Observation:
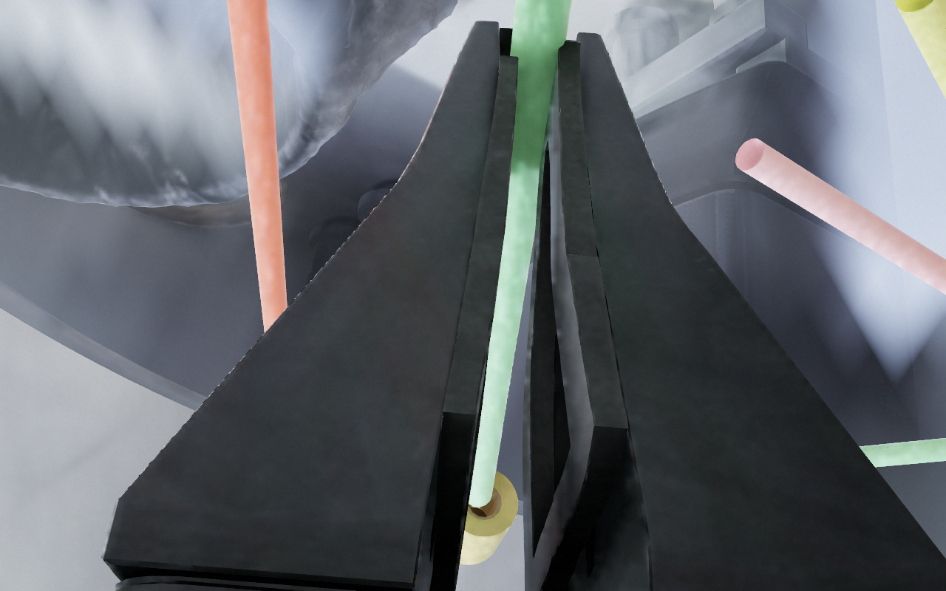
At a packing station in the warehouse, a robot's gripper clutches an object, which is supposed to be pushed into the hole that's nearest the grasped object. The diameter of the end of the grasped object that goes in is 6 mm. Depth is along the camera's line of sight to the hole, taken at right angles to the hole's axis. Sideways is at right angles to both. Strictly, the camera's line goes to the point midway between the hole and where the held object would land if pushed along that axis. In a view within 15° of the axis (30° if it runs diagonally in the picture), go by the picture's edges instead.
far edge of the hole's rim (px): [489, 488]
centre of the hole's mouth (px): [483, 501]
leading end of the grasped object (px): [477, 493]
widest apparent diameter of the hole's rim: 31 px
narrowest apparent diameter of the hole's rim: 29 px
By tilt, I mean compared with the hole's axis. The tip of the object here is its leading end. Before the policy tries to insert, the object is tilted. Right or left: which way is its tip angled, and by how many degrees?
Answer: Right, 7 degrees
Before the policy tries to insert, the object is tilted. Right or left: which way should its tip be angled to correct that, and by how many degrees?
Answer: Left, 7 degrees
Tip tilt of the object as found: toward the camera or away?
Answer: As found, the tip is tilted 4° toward the camera.
